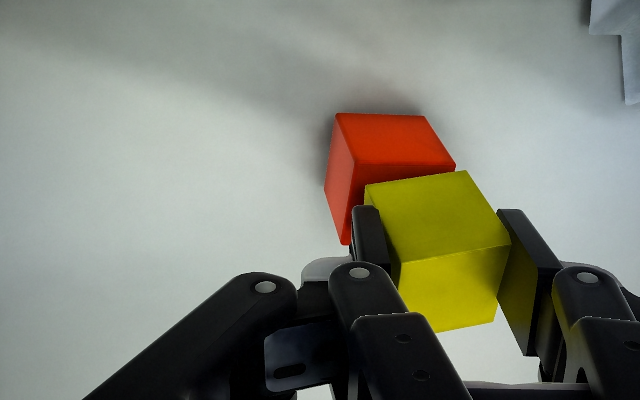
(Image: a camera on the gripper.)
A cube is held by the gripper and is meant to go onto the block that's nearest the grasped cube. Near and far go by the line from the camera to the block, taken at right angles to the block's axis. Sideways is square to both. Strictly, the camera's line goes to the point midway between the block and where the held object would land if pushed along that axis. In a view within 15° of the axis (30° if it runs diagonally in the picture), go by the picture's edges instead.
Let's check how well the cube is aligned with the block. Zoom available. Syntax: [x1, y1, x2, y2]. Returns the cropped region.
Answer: [250, 80, 510, 340]
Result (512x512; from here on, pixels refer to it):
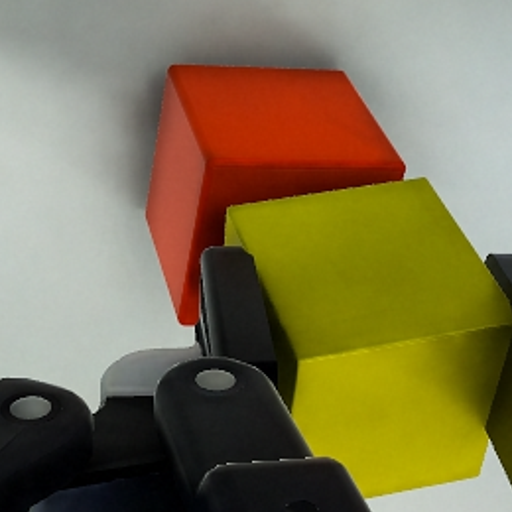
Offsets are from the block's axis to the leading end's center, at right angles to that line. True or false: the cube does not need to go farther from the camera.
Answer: True
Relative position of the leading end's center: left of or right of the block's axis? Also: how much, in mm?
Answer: right, 1.9 mm
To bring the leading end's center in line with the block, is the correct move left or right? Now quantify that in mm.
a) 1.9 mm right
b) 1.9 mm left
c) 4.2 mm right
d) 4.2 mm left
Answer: b
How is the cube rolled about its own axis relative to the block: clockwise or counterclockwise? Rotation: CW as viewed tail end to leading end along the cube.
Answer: counterclockwise
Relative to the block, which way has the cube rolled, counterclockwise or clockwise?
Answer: counterclockwise
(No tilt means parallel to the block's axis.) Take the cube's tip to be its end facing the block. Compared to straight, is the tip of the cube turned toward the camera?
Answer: Yes
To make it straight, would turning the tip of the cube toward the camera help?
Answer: No
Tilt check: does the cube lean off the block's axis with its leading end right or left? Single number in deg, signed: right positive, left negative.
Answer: -0.6
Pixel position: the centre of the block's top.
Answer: [291, 250]
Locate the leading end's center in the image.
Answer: [316, 271]
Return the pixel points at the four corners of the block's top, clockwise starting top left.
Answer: [209, 162], [411, 164], [364, 327], [178, 331]
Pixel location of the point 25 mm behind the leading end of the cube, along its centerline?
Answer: [381, 396]
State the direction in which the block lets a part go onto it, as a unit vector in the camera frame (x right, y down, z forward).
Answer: [-0.18, -0.57, 0.80]
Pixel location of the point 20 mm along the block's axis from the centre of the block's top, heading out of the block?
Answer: [333, 336]
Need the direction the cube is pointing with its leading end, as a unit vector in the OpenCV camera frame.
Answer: [-0.23, -0.63, 0.74]
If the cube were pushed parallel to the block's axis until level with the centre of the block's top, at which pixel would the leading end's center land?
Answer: [310, 259]
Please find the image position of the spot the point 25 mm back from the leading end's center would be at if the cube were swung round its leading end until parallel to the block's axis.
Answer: [373, 385]
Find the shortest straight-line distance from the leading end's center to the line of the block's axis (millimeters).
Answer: 3.7 mm
